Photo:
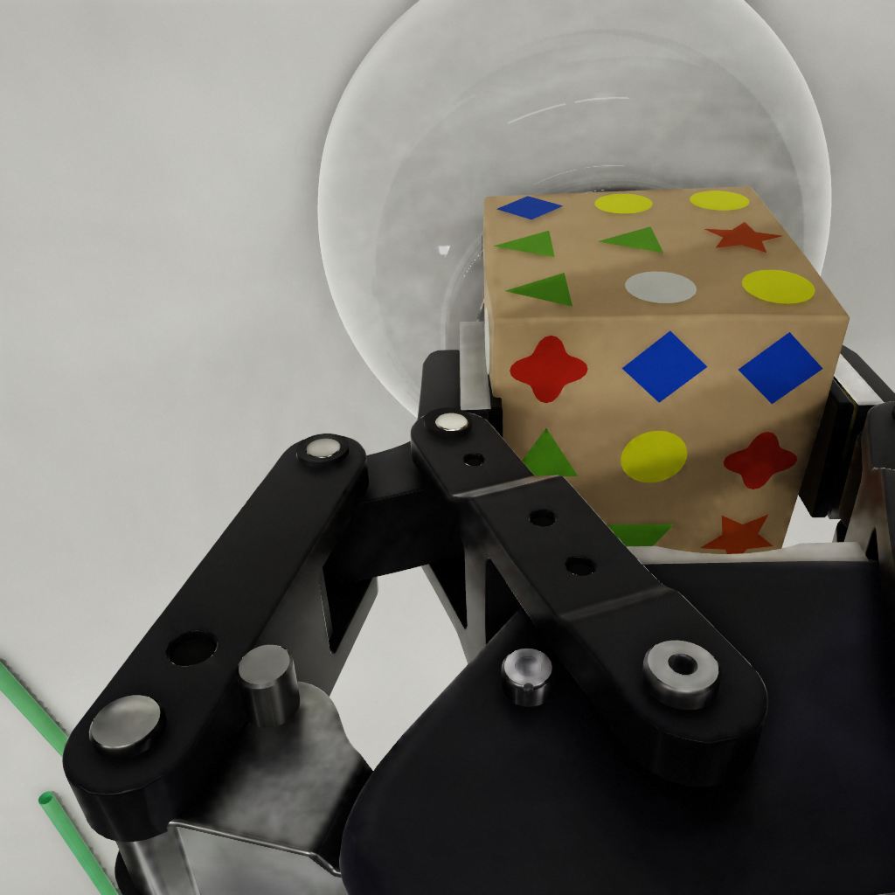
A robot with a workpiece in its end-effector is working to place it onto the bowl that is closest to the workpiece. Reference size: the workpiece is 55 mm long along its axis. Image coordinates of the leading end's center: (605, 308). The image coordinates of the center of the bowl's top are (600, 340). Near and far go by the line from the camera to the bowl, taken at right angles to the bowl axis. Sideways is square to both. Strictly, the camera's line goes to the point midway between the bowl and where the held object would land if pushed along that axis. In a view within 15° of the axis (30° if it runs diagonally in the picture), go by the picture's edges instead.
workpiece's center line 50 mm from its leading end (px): (647, 441)
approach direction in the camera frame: [0.00, -0.60, 0.80]
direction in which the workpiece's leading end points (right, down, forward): [0.01, -0.60, 0.80]
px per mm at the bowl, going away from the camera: 3.6
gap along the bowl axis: 7.1 mm
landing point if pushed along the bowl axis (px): (600, 294)
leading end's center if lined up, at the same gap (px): (605, 355)
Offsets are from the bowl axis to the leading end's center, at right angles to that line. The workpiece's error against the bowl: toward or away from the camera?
Toward
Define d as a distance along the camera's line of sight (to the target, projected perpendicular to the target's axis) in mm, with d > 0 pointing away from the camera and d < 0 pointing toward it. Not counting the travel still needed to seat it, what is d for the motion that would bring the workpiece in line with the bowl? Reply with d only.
11.6
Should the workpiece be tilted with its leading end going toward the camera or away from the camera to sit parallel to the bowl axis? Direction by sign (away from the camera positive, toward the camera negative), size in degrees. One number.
-1
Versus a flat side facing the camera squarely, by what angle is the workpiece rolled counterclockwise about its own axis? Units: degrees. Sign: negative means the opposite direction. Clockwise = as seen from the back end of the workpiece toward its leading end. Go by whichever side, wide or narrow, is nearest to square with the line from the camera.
-19
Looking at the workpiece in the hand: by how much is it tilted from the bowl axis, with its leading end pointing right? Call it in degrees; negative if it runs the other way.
1
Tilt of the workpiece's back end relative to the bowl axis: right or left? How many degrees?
left, 1°
